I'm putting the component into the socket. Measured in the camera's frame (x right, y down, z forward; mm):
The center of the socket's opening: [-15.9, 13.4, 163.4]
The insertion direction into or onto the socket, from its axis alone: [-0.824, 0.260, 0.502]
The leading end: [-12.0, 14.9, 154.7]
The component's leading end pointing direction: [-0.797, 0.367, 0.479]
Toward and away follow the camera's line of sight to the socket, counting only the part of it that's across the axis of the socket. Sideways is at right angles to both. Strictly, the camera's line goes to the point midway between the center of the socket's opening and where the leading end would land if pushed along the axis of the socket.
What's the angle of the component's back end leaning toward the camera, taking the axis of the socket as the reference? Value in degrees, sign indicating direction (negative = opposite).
-1
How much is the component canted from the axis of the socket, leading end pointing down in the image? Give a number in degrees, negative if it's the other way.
+6
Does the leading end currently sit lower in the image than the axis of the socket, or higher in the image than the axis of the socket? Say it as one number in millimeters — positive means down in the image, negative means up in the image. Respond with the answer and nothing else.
+3.0
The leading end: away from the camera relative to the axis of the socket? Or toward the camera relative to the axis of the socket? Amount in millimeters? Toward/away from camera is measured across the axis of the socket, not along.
5.7 mm toward
